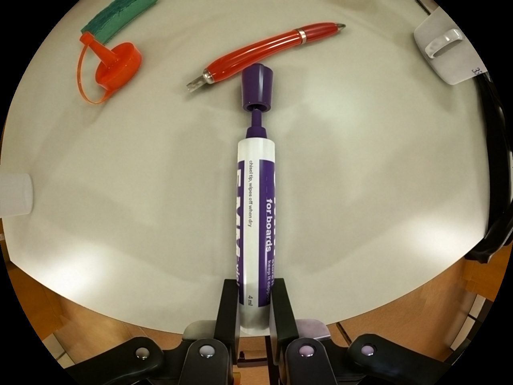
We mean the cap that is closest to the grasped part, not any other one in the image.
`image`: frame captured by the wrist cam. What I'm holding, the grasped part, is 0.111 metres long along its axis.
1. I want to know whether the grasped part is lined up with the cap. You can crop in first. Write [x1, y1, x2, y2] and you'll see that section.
[210, 60, 330, 180]
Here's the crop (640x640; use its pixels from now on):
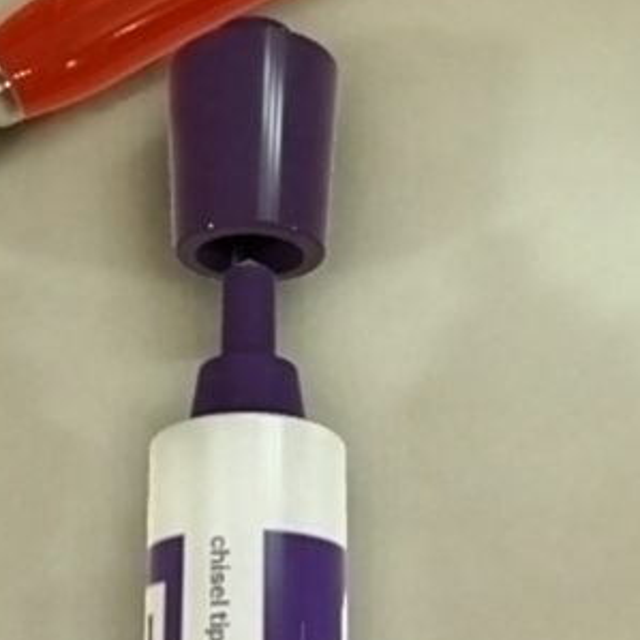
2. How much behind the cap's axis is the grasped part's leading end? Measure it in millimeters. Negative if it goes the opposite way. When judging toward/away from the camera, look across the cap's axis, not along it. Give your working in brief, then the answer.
Leading end at x=249, y=259, cap at x=249, y=256
Gap along the axis ≈ 3.8 mm
Pushed straight in, it lands at x=249, y=224
Its miss has a component of 32.4 px toward the viewer
Scale that way ≈ 4.19 px/mm
Offset = 32.4 / 4.19 = 7.7 mm
Final answer: -7.7
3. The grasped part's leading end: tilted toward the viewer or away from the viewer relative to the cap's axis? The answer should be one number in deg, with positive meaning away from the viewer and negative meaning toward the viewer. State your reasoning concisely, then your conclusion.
If it were straight, the grasped part would be seen about 66° from end-on
It's seen about 59° from end-on
Its tail end leans 66 - 59 = 7° toward the viewer, so its leading end points away from the viewer
Final answer: +7
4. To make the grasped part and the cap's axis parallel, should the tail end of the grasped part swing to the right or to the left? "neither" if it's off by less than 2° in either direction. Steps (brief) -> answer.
Leading end at x=249, y=259
30 mm back along its center line: x=246, y=567
If it were straight, that would be at x=243, y=573
The difference has a component of 3.1 px to the right
At about 11.54 px/mm, that's 3.1 / 11.54 = 0.3 mm
Its tail end leans asin(0.3 / 30) = 1° that way, so its leading end points to the left
Final answer: neither
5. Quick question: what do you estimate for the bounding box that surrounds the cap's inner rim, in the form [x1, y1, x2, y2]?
[195, 233, 305, 277]
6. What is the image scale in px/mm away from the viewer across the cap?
3.9
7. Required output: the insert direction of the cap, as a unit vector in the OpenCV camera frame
[0.02, -1.00, -0.04]
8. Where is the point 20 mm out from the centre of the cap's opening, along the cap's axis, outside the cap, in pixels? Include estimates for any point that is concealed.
x=246, y=441
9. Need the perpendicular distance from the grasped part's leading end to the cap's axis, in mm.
7.7
